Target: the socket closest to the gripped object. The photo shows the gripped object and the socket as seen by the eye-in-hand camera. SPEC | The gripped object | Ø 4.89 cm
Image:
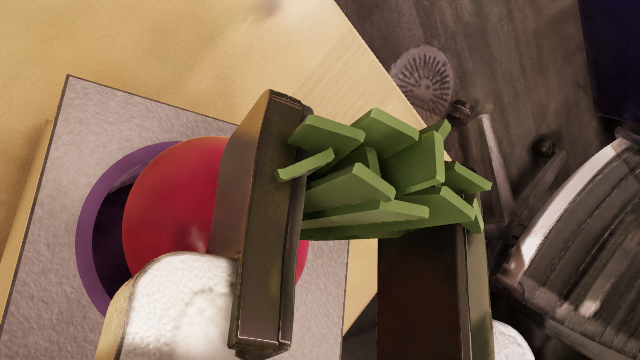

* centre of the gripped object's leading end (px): (222, 230)
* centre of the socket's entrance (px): (188, 240)
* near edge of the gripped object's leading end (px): (127, 268)
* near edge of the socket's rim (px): (98, 276)
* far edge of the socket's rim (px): (264, 211)
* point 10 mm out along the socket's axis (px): (200, 236)
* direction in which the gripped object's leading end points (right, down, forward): [-0.50, 0.21, 0.84]
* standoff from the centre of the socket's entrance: 17.9 mm
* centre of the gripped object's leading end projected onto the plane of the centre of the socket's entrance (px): (200, 239)
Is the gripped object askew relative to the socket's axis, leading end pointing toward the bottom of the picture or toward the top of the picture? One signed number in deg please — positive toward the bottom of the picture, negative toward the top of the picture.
0
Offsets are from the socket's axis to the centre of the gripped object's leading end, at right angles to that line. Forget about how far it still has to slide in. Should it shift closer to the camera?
Yes
